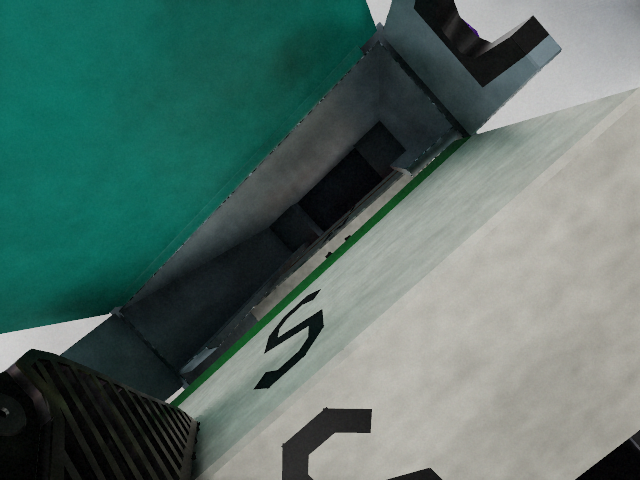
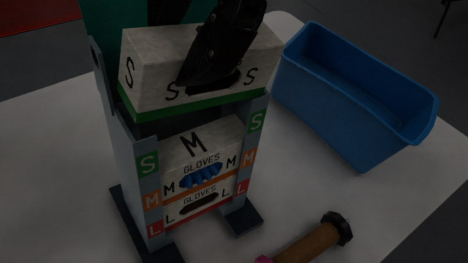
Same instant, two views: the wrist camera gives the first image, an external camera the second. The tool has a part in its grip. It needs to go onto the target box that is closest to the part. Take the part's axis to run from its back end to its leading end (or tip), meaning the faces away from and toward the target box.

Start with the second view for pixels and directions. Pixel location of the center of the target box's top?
x=193, y=144

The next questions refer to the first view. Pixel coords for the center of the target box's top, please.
x=356, y=266

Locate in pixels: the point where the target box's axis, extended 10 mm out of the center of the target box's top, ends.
x=355, y=272

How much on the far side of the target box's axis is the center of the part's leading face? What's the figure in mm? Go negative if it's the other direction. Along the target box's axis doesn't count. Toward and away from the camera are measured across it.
-0.7

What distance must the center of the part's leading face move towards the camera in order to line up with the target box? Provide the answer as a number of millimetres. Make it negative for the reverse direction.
-0.7

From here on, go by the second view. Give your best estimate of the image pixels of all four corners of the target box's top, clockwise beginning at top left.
x=125, y=152, x=235, y=112, x=254, y=136, x=142, y=183

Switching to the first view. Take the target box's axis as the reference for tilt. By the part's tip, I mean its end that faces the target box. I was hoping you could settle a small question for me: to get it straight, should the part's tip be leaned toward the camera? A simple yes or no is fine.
Yes

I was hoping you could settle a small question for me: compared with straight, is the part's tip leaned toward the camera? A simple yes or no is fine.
No

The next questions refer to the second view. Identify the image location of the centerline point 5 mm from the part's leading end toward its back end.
x=196, y=89

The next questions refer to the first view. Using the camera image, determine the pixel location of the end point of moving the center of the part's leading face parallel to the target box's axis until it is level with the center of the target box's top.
x=356, y=265

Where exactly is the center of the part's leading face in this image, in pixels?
x=342, y=327

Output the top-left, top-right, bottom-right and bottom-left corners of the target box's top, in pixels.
x=247, y=311, x=430, y=148, x=487, y=213, x=296, y=363

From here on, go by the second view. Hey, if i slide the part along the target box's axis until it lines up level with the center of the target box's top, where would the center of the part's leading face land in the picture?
x=193, y=143

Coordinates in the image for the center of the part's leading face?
x=194, y=93

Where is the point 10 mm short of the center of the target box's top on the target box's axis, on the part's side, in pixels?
x=193, y=138

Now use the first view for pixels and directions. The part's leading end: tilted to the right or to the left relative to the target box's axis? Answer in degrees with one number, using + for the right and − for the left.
-10

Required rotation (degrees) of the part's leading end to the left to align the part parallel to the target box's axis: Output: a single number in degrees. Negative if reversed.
-10

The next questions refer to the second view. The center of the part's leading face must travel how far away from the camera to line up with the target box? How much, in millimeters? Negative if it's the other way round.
-0.7

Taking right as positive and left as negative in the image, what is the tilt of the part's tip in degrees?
-11°
